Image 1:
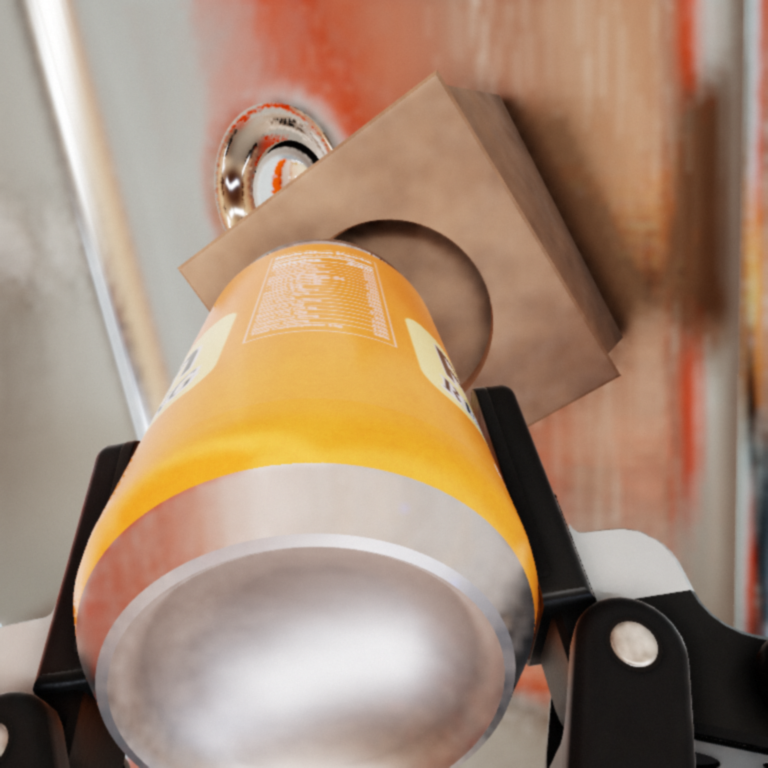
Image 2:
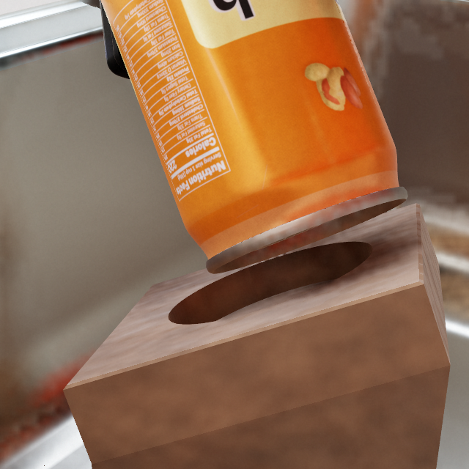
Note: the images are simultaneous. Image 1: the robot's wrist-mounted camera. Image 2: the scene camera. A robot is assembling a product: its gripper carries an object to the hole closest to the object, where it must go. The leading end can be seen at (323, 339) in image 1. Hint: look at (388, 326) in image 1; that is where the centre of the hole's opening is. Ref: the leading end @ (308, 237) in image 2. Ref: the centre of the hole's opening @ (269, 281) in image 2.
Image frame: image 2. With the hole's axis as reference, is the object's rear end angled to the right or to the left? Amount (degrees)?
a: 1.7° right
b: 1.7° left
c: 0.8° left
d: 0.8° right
b
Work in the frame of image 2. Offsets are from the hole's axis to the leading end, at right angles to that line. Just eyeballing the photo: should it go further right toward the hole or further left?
It should go further left.
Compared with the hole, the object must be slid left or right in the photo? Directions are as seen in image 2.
Left
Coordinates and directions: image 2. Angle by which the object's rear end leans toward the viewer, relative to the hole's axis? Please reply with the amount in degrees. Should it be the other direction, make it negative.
-14.5
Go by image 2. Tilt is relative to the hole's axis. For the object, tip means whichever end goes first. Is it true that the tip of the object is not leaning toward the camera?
No
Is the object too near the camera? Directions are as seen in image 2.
Yes
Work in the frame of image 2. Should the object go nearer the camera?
No
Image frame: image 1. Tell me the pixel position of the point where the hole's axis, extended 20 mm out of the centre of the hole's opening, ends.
(379, 342)
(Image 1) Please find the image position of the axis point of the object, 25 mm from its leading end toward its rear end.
(321, 381)
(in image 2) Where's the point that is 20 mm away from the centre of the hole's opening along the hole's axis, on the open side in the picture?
(244, 208)
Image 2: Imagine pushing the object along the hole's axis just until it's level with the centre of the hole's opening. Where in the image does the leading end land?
(320, 271)
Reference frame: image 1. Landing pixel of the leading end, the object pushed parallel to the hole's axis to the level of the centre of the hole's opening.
(330, 332)
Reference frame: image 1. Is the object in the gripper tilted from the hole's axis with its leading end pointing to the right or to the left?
left
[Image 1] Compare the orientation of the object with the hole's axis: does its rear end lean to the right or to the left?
right
